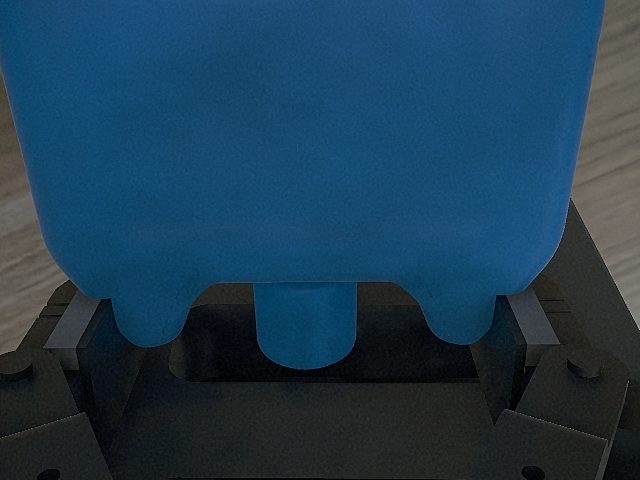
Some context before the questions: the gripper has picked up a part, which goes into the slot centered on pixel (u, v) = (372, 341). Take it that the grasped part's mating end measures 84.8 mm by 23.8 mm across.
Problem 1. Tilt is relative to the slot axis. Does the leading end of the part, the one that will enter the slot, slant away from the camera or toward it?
toward
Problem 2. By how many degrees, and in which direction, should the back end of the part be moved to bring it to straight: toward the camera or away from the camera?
3°, toward the camera
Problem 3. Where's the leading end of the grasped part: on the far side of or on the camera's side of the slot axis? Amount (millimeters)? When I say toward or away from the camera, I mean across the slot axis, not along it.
Camera's side, 10.8 mm
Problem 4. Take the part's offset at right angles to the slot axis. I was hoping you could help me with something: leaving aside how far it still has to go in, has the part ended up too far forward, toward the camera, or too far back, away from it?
forward
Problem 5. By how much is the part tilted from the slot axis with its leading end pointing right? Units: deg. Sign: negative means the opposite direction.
+1
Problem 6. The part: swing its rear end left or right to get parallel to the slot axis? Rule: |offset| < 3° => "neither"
neither
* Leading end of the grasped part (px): [306, 338]
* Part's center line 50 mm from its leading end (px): [300, 97]
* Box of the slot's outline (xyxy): [168, 304, 577, 383]
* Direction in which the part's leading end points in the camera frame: [0.01, 0.85, 0.53]
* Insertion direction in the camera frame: [0.00, 0.82, 0.57]
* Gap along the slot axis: 10.0 mm
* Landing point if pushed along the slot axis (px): [307, 375]
